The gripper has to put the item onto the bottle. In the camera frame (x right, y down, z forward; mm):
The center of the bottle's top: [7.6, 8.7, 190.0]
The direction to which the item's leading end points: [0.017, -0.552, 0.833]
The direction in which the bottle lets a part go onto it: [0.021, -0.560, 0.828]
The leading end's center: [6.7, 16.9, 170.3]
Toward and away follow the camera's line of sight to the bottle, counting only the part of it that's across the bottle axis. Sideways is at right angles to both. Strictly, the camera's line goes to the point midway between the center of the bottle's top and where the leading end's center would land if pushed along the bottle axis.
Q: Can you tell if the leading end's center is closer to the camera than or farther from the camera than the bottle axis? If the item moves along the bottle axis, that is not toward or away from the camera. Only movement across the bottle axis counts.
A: Closer

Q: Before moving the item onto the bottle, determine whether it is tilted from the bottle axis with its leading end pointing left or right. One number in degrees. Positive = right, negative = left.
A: 0

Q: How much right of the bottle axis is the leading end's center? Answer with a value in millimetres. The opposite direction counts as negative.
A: 0

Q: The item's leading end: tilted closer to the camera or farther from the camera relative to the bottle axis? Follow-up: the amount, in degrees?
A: Farther, 1°
